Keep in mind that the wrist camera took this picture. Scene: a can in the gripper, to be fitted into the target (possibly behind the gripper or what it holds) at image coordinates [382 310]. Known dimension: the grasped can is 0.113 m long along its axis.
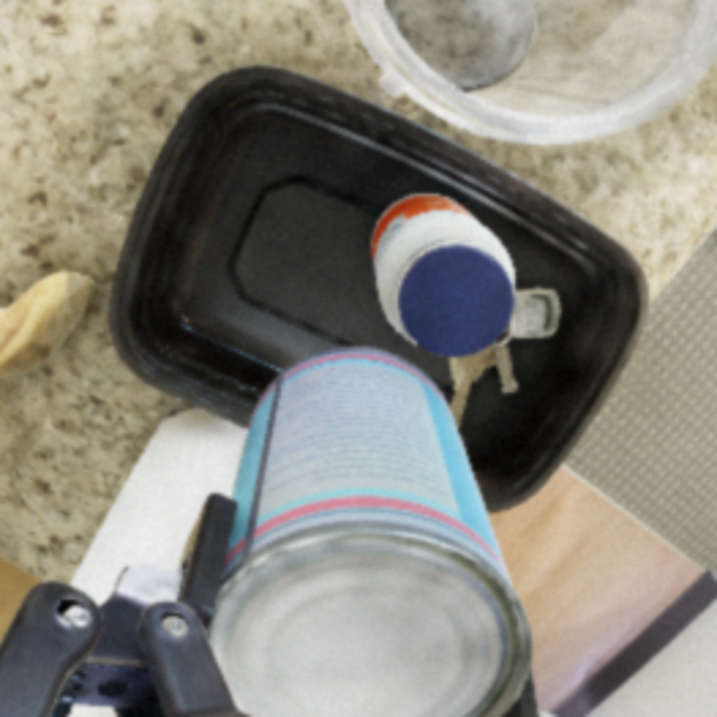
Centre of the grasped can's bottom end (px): (351, 442)
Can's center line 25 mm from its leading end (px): (353, 477)
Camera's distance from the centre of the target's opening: 30.5 cm
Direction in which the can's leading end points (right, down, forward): [-0.09, -0.50, 0.86]

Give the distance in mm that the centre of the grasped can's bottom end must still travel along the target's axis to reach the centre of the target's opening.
Hard to tell from this far: probably 45 to 77 mm. A closer look would settle it.
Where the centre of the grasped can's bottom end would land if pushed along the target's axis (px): (349, 370)
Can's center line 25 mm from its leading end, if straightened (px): (352, 478)

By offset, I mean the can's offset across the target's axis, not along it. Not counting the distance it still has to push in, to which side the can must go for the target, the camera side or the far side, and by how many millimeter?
To the camera side, 26.0 mm.
